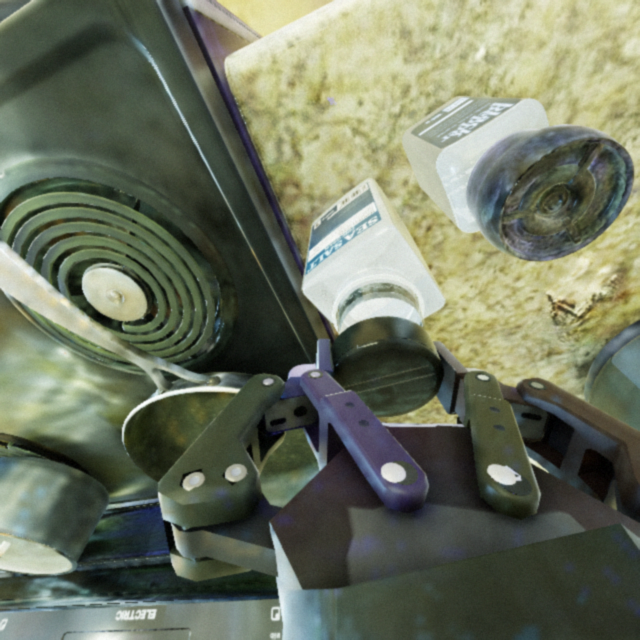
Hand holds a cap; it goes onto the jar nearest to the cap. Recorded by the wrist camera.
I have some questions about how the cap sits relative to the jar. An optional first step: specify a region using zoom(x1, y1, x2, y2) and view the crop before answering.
zoom(290, 260, 460, 430)
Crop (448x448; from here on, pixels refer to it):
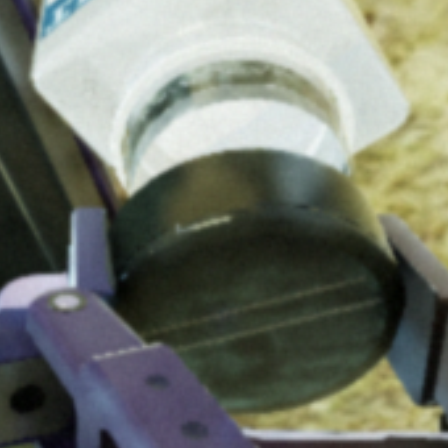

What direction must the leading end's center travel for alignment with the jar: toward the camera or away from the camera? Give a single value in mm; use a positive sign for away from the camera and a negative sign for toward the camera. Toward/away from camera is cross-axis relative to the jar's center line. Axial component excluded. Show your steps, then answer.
Leading end at (238, 254), jar at (239, 188)
Gap along the axis ≈ 17.8 mm
Pushed straight on, it lands at (228, 198)
Its miss has a component of 8.2 px away from the camera
Scale that way ≈ 3.51 px/mm
Offset = 8.2 / 3.51 = 2.3 mm
So: -2.3

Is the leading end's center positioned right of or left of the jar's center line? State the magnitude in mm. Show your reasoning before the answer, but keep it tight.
Leading end at (238, 254), jar at (239, 188)
Gap along the axis ≈ 17.8 mm
Pushed straight on, it lands at (228, 198)
Its miss has a component of 12.8 px left
Scale that way ≈ 4.66 px/mm
Offset = 12.8 / 4.66 = 2.7 mm
So: left, 2.7 mm

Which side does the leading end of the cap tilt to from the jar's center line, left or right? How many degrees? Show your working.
Leading end at (238, 254)
10 mm back along its center line: (246, 291)
If it were straight, that would be at (245, 291)
The difference has a component of 0.8 px right
At about 5.3 px/mm, that's 0.8 / 5.3 = 0.2 mm
Its tail end leans asin(0.2 / 10) = 1° that way, so its leading end points left
So: left, 1 degree

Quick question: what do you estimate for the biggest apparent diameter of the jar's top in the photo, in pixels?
229 px

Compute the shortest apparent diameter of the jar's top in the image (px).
173 px

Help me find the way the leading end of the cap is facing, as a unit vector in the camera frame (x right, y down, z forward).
[0.02, -0.61, 0.80]
